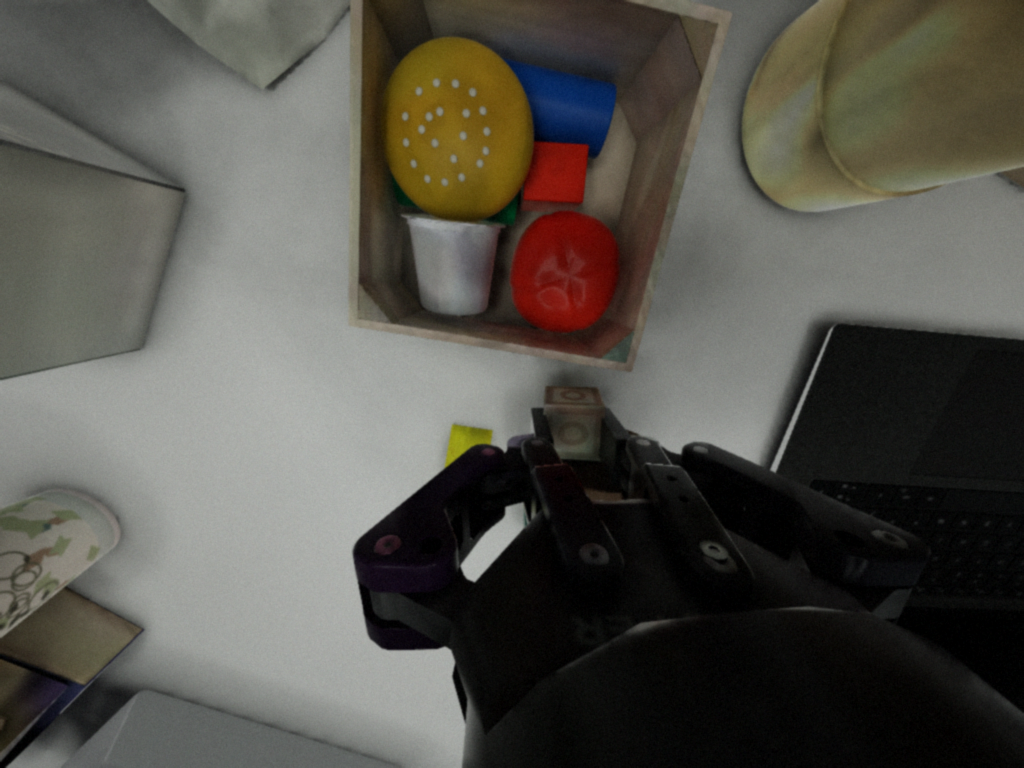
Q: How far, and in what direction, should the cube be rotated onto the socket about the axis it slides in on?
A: 7 degrees counterclockwise

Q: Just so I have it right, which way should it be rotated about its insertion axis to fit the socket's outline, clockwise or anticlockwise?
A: Anticlockwise

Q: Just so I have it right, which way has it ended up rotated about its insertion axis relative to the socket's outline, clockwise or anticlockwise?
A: Clockwise

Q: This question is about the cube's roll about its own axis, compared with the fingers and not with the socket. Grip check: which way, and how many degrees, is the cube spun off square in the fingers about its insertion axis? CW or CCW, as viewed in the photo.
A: CW 7°

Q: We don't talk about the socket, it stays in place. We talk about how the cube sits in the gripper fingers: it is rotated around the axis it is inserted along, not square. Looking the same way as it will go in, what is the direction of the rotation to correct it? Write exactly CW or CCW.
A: CCW

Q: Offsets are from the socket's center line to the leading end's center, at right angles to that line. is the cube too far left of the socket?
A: yes

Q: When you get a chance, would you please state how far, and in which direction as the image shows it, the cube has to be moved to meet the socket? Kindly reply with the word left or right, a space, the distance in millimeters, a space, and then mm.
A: right 14 mm
